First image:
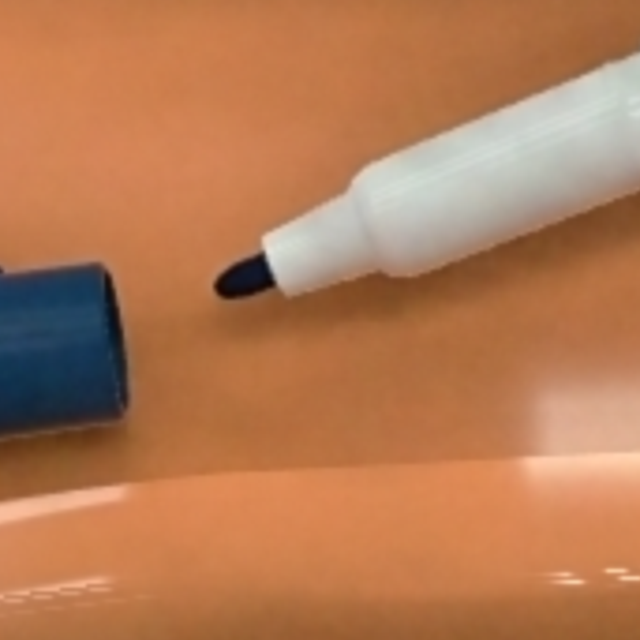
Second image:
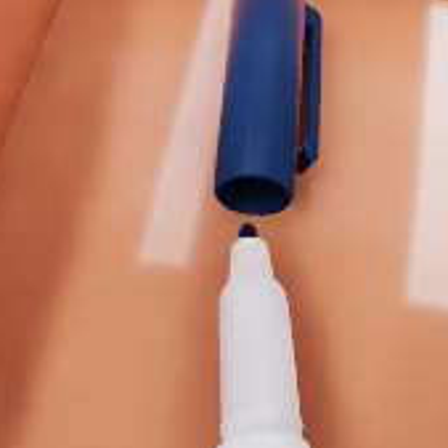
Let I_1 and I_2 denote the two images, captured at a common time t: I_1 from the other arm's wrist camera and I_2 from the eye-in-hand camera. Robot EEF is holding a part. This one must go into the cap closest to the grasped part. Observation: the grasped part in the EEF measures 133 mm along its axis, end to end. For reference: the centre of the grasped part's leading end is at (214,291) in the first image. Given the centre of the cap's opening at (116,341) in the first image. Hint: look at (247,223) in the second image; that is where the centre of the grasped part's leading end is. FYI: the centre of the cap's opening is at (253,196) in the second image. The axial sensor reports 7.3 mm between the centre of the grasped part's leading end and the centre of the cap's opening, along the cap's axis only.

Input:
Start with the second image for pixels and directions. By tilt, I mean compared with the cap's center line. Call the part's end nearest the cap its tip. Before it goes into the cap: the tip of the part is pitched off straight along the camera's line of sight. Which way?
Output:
Away from the lens
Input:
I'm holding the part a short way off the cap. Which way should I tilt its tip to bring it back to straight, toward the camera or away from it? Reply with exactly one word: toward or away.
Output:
toward
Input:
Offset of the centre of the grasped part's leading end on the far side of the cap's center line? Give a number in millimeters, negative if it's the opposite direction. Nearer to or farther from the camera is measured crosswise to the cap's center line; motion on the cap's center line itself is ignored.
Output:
-4.7
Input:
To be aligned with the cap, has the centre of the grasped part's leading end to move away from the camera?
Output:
Yes
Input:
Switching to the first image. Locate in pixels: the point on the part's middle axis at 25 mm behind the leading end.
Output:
(563,151)
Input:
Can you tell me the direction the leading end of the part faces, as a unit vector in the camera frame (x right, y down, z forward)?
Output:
[-0.93, 0.36, 0.08]
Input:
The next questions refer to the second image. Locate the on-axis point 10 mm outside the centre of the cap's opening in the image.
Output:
(247,259)
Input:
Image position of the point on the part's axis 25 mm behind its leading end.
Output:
(259,389)
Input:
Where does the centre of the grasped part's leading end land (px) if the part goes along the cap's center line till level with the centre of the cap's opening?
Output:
(251,177)
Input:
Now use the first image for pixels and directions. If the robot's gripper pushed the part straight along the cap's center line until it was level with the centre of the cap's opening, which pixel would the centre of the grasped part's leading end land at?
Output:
(105,305)
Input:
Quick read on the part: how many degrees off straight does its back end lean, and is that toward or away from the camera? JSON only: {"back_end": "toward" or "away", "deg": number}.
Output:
{"back_end": "toward", "deg": 7.3}
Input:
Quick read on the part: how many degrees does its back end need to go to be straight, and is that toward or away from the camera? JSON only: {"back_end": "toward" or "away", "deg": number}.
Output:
{"back_end": "away", "deg": 7.3}
